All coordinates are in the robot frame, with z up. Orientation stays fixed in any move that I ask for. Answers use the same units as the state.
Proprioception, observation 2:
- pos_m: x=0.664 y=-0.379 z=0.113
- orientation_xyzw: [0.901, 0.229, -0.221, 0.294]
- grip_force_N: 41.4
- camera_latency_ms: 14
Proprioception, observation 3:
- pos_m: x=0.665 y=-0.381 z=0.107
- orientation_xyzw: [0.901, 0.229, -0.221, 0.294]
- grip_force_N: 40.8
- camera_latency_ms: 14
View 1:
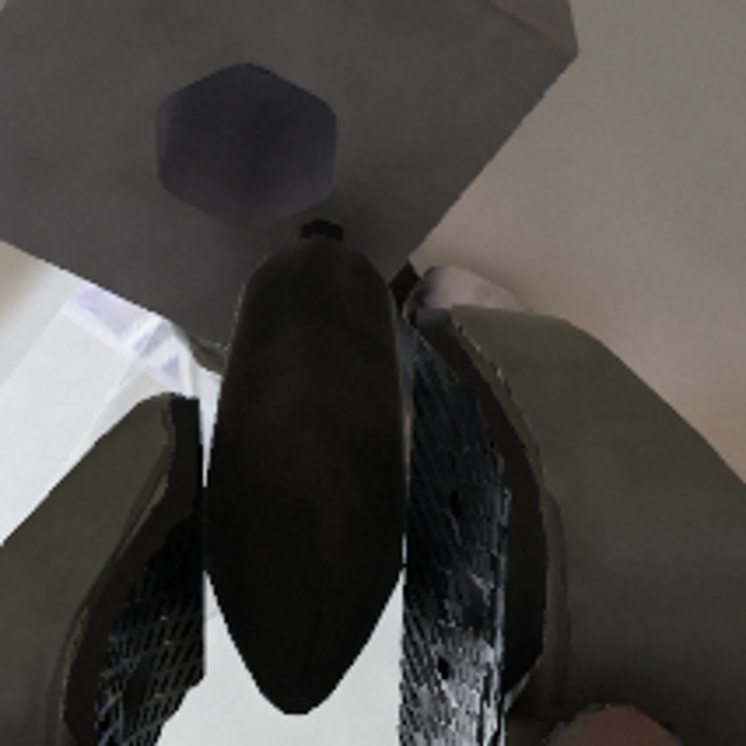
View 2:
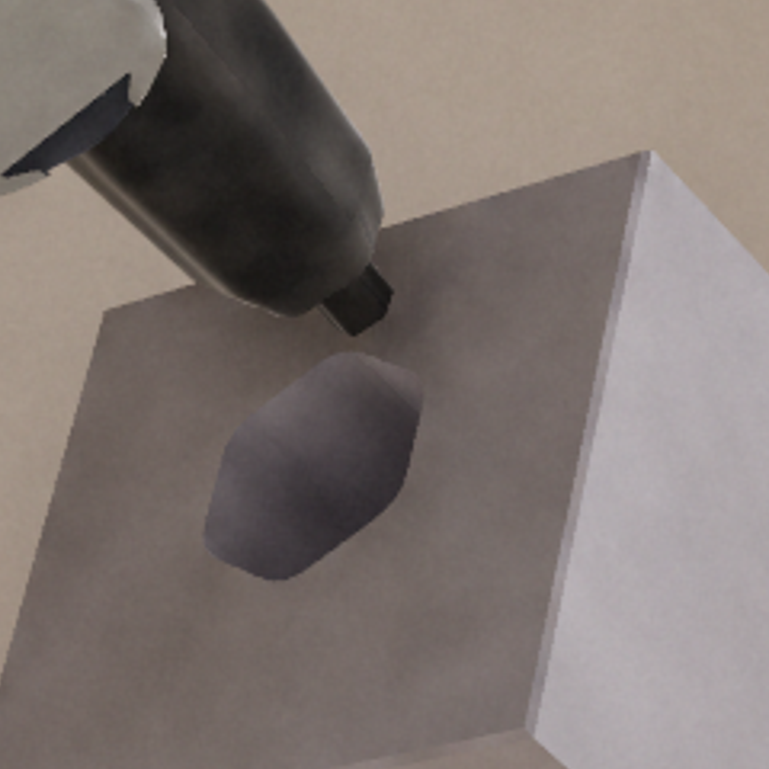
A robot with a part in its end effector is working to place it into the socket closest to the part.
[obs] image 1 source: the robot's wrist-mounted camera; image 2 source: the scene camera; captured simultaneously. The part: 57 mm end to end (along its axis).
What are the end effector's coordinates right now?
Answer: x=0.665 y=-0.381 z=0.107
